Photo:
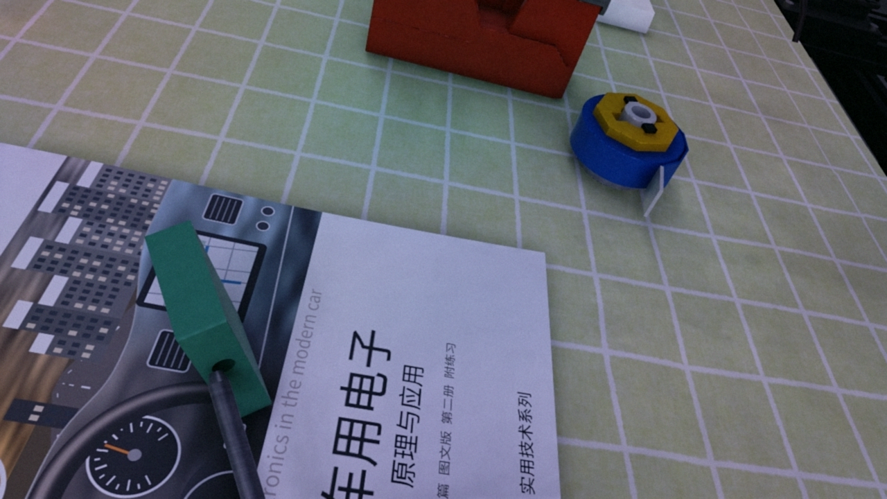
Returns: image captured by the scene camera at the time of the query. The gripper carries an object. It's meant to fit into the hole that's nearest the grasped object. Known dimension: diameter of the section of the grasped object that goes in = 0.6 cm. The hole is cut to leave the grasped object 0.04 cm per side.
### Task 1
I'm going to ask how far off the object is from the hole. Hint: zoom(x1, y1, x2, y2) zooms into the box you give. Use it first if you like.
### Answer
zoom(150, 350, 280, 480)
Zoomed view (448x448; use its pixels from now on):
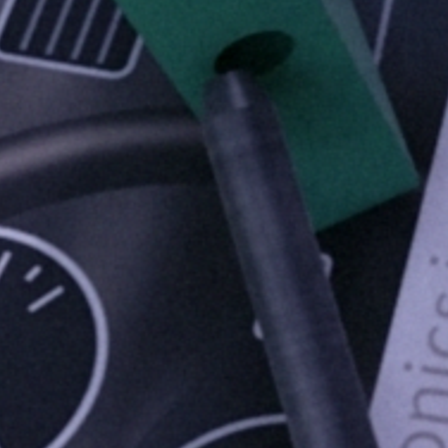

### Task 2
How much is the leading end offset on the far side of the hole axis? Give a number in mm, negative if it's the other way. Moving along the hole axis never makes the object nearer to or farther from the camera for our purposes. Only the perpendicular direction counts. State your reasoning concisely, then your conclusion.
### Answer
Leading end at (227, 79), hole at (254, 55)
Gap along the axis ≈ 2.1 mm
Pushed straight in, it lands at (220, 59)
Its miss has a component of 7.9 px toward the camera
Scale that way ≈ 6.13 px/mm
Offset = 7.9 / 6.13 = 1.3 mm
Answer: -1.3

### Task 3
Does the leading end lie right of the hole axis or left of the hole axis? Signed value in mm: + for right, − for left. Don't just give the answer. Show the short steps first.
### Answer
Leading end at (227, 79), hole at (254, 55)
Gap along the axis ≈ 2.1 mm
Pushed straight in, it lands at (220, 59)
Its miss has a component of 33.5 px left
Scale that way ≈ 12.75 px/mm
Offset = 33.5 / 12.75 = 2.6 mm
Answer: -2.6

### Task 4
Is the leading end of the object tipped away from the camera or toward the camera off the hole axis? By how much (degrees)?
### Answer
toward, 14°

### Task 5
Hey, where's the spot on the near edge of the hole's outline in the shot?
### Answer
(248, 35)

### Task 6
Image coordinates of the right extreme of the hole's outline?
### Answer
(294, 40)

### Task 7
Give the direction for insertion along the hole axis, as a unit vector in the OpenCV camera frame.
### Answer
[-0.45, -0.72, 0.52]

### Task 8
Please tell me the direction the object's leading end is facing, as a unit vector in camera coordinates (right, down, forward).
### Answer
[-0.39, -0.86, 0.34]
